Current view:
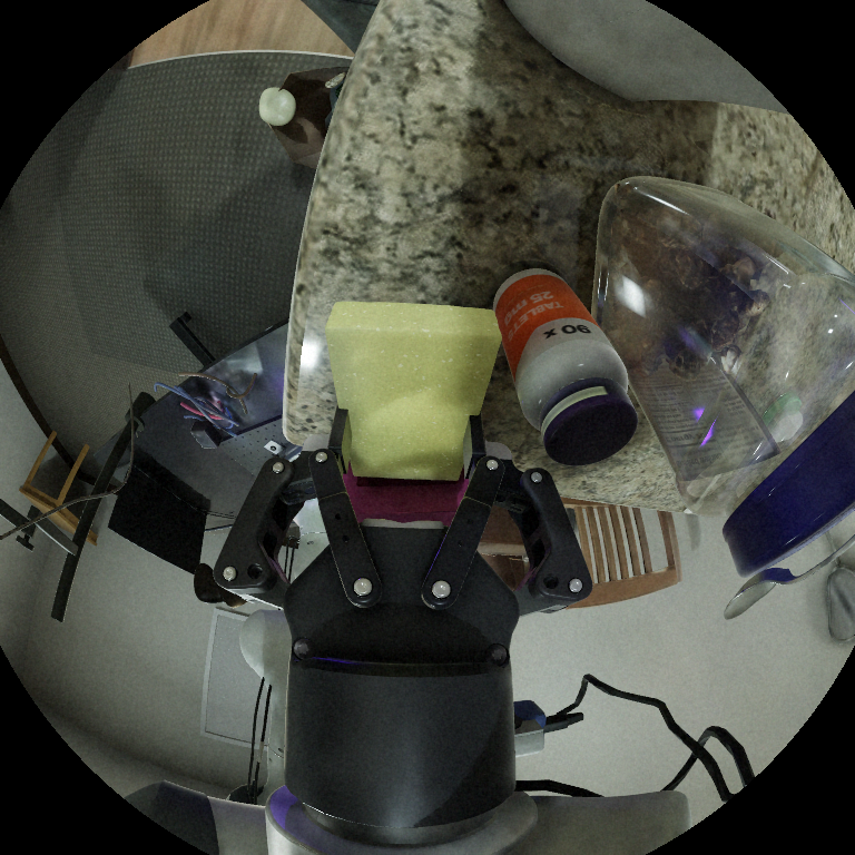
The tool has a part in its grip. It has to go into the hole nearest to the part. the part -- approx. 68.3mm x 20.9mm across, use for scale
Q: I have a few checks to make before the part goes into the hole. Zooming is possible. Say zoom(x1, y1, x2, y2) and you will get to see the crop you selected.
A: zoom(280, 280, 540, 540)
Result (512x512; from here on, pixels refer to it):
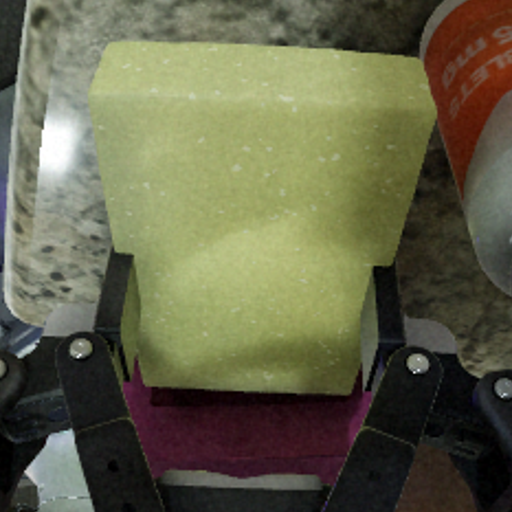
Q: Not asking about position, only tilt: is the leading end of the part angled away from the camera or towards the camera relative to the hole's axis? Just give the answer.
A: away
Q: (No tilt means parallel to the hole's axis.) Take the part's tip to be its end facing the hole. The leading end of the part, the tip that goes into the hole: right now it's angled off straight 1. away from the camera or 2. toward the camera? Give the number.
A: 1
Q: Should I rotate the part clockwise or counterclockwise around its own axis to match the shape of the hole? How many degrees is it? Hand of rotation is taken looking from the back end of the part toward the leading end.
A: 0 deg
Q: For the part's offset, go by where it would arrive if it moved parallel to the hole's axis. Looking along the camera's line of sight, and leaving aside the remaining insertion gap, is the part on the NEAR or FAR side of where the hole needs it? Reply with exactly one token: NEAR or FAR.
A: NEAR
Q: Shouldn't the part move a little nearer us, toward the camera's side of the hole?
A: No
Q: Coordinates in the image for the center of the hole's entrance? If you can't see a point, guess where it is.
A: (249, 378)
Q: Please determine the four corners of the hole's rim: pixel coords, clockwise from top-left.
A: (156, 355), (347, 349), (351, 401), (149, 407)
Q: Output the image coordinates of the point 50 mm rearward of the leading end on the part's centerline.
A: (252, 271)
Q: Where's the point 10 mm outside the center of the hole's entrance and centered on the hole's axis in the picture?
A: (246, 362)
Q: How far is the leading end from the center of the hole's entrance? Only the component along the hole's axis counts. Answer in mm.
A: 10.1 mm
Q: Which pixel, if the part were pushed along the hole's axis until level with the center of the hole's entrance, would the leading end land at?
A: (251, 382)
